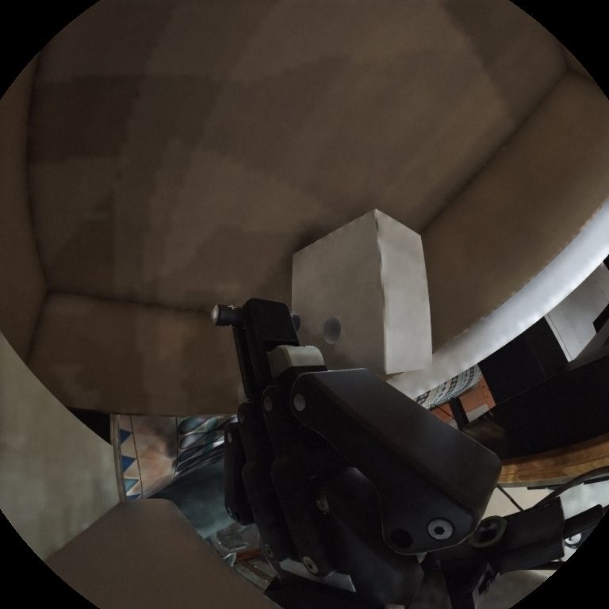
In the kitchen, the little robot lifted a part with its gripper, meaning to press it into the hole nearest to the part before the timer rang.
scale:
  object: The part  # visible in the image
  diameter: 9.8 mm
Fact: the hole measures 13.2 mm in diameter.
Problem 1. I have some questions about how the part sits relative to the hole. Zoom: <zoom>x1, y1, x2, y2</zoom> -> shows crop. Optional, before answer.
<zoom>280, 290, 380, 390</zoom>
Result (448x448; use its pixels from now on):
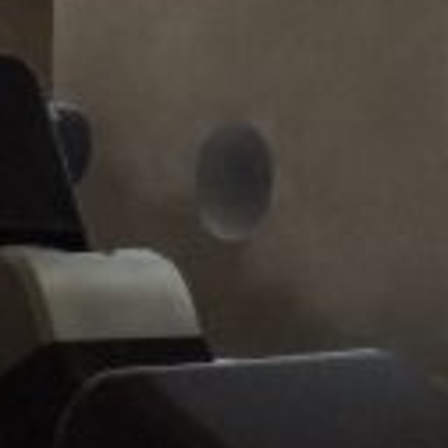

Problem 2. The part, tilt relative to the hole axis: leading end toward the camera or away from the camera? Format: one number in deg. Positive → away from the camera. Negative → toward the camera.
5

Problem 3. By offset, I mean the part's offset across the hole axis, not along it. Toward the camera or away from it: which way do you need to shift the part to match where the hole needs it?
Toward

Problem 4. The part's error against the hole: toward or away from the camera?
Away

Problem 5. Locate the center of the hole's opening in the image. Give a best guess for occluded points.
(232, 179)

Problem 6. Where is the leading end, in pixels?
(69, 149)

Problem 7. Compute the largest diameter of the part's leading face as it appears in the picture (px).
86

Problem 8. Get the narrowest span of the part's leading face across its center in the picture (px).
52

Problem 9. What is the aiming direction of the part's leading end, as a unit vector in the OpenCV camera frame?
[0.77, 0.13, 0.62]

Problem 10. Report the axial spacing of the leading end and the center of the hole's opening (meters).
0.013

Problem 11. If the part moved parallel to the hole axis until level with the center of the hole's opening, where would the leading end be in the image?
(162, 157)

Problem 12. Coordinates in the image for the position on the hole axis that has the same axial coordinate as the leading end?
(135, 172)
